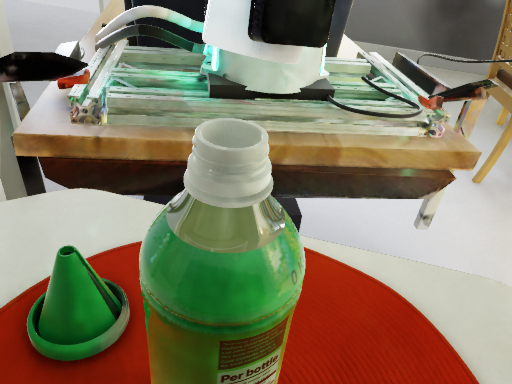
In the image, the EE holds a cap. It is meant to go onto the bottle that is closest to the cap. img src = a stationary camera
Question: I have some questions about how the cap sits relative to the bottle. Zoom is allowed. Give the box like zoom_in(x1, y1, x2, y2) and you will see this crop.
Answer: zoom_in(120, 0, 330, 210)
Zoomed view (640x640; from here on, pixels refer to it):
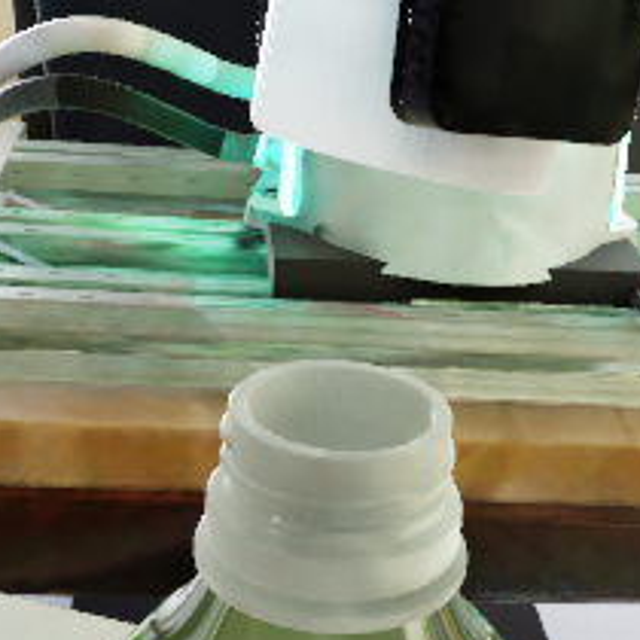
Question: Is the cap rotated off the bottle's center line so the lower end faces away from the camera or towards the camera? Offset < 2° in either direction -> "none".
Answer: Towards
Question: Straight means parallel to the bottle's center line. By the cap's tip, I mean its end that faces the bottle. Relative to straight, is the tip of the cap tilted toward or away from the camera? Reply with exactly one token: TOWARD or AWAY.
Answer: TOWARD
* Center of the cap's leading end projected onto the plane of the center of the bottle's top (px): [377, 410]
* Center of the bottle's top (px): [340, 405]
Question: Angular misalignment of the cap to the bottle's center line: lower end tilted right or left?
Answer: Left
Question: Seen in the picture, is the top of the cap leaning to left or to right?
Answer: right
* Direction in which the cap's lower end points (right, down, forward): [-0.22, 0.90, 0.37]
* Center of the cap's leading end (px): [398, 160]
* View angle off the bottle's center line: 64°
